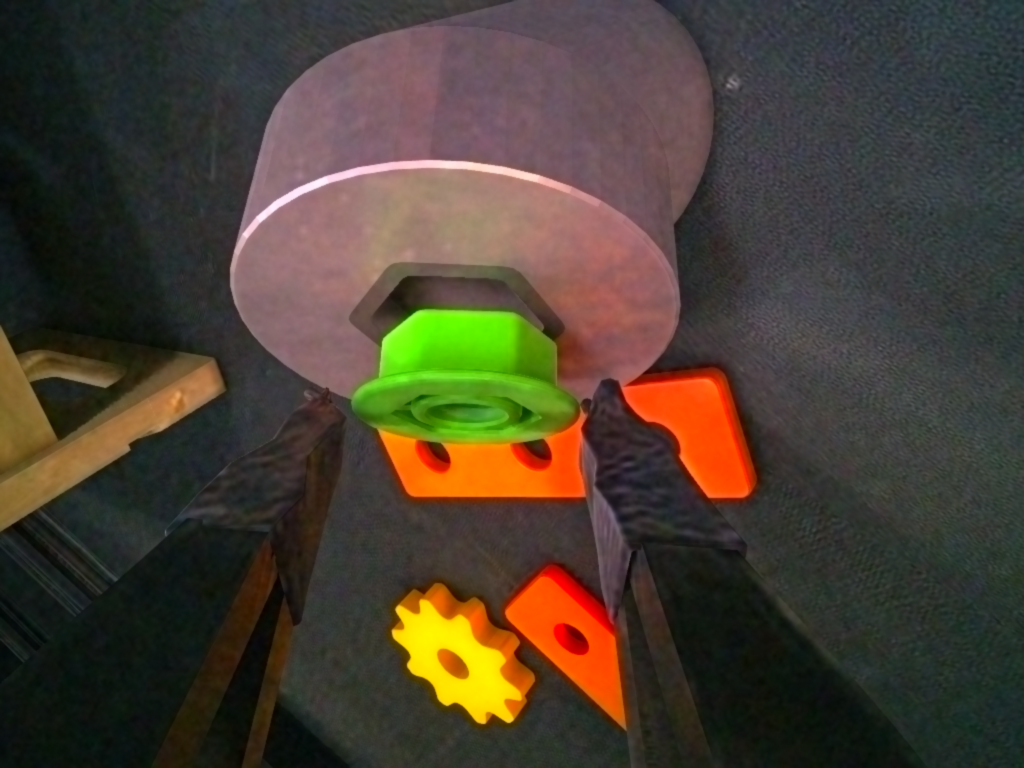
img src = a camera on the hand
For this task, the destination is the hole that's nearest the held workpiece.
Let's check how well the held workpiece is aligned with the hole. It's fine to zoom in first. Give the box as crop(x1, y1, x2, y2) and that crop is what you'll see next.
crop(340, 140, 680, 480)
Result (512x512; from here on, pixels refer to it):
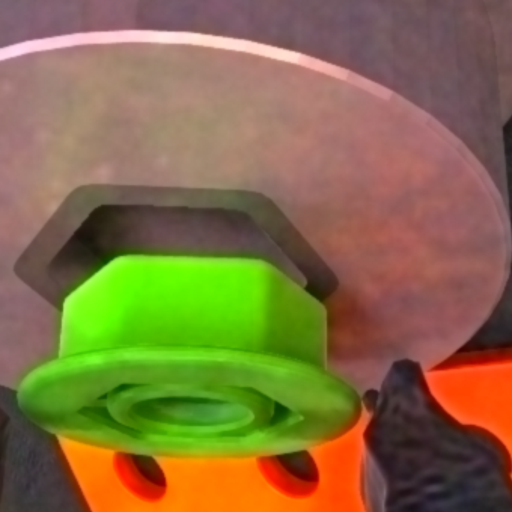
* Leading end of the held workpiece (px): (195, 302)
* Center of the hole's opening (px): (176, 277)
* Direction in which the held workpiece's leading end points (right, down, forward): [0.02, -0.95, 0.32]
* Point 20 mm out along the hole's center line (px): (163, 444)
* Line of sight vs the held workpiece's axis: 68°
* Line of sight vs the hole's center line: 56°
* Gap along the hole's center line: 4 mm
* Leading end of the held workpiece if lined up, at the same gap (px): (173, 312)
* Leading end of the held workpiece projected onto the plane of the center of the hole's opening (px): (197, 267)
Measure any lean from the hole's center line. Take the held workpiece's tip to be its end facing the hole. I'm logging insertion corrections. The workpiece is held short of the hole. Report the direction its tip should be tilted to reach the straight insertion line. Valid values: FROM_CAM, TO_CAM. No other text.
FROM_CAM
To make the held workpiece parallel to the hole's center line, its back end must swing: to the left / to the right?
Left
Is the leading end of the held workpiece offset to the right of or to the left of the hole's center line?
Right
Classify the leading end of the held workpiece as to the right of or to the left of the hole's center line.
Right
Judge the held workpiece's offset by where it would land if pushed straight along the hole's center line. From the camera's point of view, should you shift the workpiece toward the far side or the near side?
The far side
